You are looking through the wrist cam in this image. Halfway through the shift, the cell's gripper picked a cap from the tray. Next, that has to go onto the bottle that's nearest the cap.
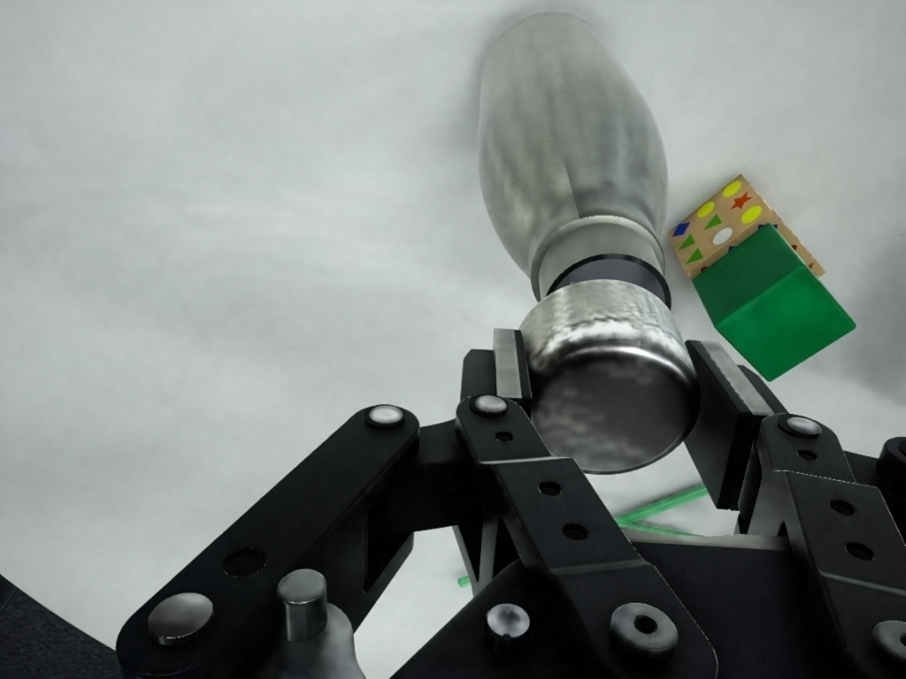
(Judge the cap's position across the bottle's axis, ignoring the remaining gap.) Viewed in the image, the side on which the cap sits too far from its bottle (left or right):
Left
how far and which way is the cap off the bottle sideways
5 mm left
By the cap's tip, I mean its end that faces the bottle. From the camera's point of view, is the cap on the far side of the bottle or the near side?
The far side
